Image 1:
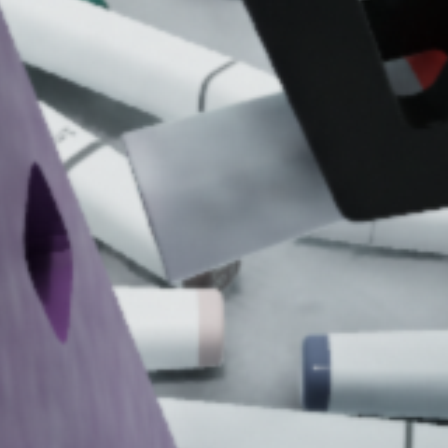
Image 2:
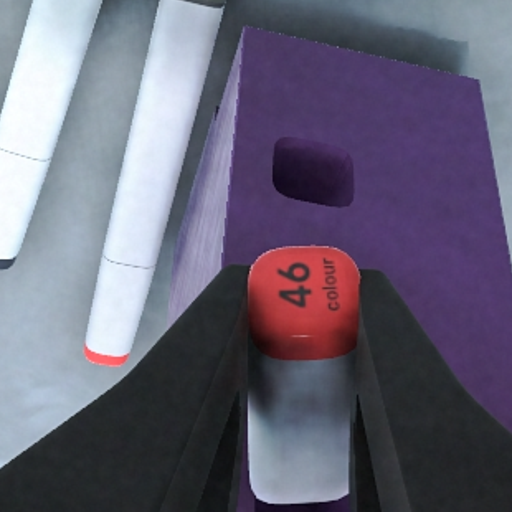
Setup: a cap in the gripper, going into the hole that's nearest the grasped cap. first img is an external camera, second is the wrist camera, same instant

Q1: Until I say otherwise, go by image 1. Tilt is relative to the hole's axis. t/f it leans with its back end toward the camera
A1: false

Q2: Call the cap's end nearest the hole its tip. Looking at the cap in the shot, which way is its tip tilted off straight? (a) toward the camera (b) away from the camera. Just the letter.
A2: a

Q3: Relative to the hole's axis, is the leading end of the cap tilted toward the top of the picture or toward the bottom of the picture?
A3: down

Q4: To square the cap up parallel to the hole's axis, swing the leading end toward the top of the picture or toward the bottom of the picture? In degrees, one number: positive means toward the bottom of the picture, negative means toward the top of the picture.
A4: -9

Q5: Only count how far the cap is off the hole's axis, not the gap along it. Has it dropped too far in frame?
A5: No

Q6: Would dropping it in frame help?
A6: Yes

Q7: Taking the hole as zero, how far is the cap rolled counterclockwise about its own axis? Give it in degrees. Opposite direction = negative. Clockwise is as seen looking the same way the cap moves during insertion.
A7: 5

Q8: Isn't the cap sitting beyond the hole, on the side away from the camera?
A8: Yes

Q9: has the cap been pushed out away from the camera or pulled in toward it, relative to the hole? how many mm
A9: pushed out away from the camera, 3 mm

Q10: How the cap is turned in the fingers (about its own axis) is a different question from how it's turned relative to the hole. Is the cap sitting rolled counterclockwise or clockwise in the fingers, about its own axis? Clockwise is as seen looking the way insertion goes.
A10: counterclockwise

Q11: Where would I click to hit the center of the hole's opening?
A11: (49, 253)

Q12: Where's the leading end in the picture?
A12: (144, 210)

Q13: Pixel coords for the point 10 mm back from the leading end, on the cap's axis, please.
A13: (231, 182)

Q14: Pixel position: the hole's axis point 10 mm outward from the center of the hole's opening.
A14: (139, 238)

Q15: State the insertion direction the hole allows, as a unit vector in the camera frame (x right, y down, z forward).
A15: [-0.99, 0.16, 0.07]

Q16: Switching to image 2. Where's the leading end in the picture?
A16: (300, 453)

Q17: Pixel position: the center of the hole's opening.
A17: (310, 491)

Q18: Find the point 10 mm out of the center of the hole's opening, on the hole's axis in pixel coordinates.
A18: (329, 460)

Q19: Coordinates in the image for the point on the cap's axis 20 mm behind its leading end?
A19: (302, 372)

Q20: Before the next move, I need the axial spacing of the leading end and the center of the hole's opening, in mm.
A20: 10

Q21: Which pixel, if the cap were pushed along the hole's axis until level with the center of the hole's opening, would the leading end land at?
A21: (280, 485)

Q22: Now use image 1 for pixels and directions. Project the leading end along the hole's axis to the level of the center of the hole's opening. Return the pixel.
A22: (52, 224)
